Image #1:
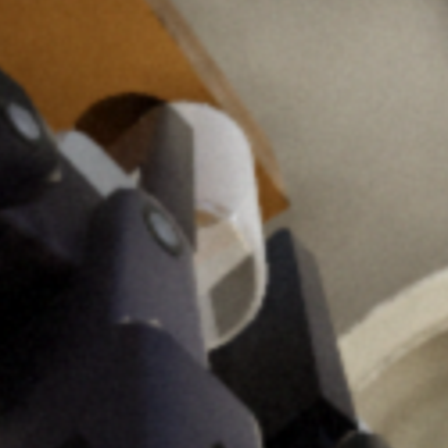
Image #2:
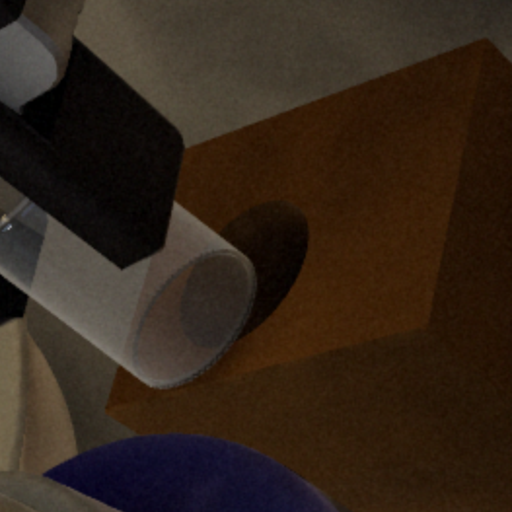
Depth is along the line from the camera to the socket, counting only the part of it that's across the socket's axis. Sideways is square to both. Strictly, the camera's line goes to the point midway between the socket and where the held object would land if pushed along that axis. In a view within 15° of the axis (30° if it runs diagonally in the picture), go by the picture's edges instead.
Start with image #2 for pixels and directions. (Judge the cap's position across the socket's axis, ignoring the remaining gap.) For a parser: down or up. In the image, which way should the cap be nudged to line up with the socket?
up
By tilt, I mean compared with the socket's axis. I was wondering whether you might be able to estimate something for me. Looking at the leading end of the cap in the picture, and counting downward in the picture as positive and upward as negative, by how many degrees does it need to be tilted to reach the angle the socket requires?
-2°
